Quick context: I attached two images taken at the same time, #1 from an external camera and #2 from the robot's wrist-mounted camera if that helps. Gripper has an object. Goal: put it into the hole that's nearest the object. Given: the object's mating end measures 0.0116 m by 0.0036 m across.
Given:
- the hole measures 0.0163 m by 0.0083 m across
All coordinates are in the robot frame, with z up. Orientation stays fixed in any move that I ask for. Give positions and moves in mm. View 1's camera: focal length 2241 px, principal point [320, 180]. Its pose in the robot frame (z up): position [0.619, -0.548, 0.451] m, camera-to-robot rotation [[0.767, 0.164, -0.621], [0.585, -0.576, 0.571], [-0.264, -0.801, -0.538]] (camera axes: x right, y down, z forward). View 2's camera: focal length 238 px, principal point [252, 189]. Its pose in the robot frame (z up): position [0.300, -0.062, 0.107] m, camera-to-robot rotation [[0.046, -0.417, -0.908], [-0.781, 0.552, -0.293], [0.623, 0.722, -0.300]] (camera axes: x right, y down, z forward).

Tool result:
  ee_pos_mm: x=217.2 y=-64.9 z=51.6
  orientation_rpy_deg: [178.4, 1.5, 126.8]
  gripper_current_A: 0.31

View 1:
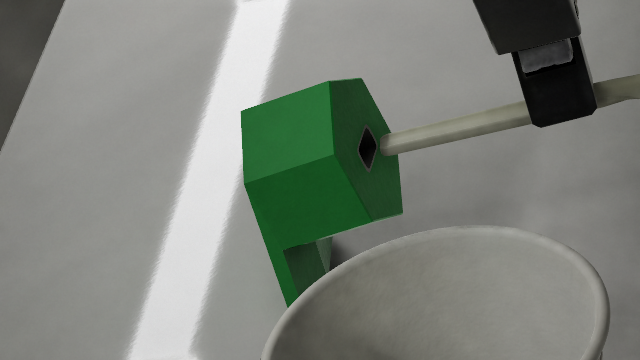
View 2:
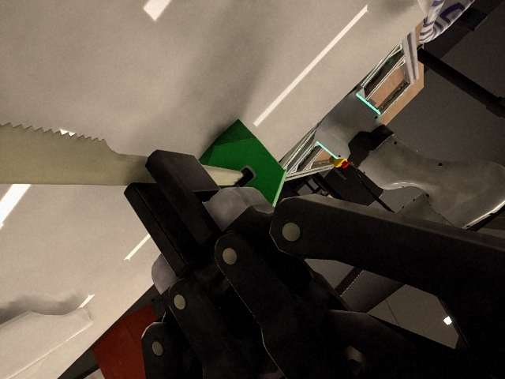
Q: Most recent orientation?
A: [178.4, 1.5, 126.8]
